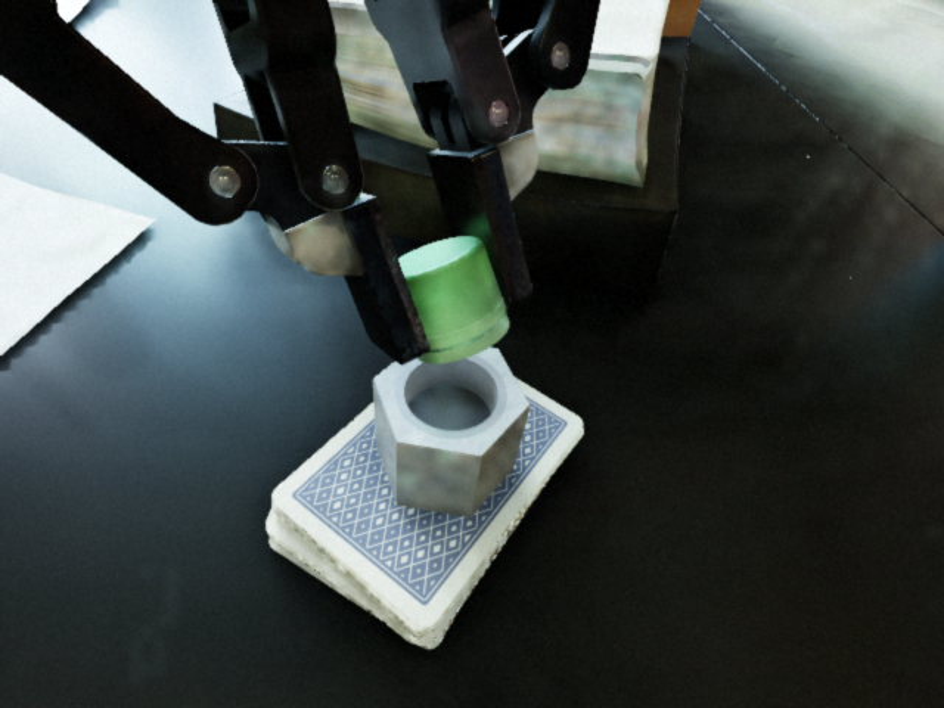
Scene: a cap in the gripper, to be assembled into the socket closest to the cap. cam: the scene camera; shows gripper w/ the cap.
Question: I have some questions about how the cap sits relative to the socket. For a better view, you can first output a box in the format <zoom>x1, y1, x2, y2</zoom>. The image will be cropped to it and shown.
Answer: <zoom>330, 230, 620, 520</zoom>
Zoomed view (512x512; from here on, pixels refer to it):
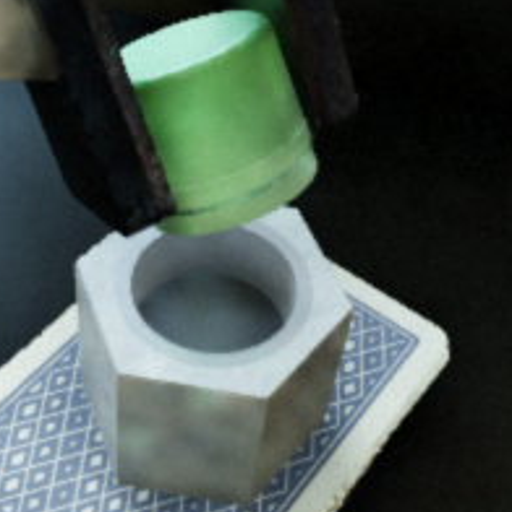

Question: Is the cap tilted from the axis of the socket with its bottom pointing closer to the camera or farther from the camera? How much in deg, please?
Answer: 22° closer

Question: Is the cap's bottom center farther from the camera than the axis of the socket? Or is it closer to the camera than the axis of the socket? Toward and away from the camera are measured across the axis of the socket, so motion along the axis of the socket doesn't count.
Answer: Closer

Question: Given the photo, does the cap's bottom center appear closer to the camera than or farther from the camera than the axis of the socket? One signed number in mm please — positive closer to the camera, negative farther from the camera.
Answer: 1.8

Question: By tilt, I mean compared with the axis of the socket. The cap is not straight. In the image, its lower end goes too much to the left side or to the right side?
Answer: right

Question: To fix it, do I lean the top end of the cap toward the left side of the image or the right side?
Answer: Right side
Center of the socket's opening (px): x=214, y=284
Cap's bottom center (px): x=233, y=190
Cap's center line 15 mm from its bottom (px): x=197, y=95
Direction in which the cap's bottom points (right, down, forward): [0.32, 0.85, 0.41]
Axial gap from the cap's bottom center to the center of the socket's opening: 24.2 mm
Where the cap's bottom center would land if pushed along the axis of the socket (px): x=221, y=294
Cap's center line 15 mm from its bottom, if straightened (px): x=241, y=112
